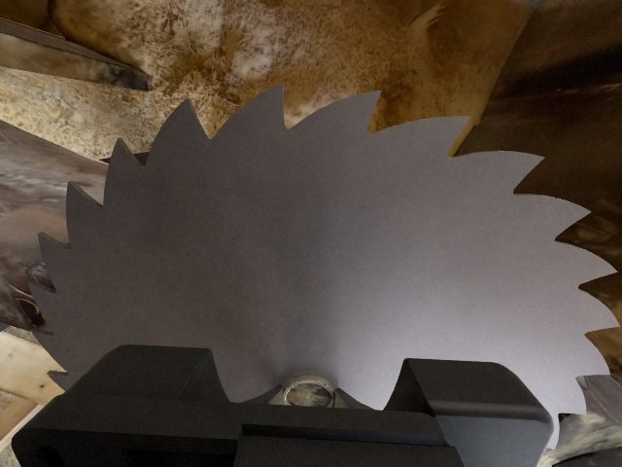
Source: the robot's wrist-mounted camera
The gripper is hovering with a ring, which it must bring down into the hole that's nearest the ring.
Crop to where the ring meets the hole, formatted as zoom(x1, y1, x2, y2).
zoom(260, 340, 370, 450)
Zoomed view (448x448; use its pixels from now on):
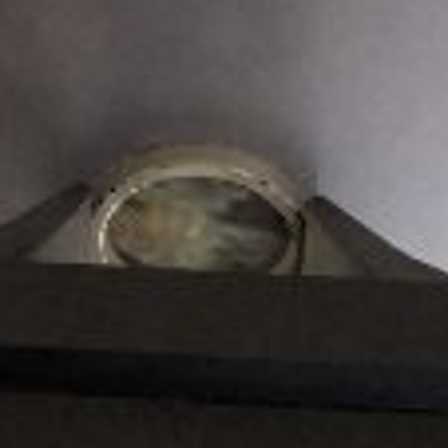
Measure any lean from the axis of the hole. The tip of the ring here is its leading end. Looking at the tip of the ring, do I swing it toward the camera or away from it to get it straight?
Toward
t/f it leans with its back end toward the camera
true
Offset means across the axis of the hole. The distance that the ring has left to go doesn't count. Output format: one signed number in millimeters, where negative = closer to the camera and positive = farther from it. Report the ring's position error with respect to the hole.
-1.8
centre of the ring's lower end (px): (198, 226)
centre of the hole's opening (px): (196, 218)
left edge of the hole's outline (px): (87, 211)
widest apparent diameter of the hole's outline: 219 px
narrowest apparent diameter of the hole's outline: 146 px
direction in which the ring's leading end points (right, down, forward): [0.04, -0.33, 0.94]
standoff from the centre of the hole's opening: 2.3 mm
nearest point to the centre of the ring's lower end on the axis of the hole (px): (195, 234)
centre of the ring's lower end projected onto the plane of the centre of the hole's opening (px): (199, 210)
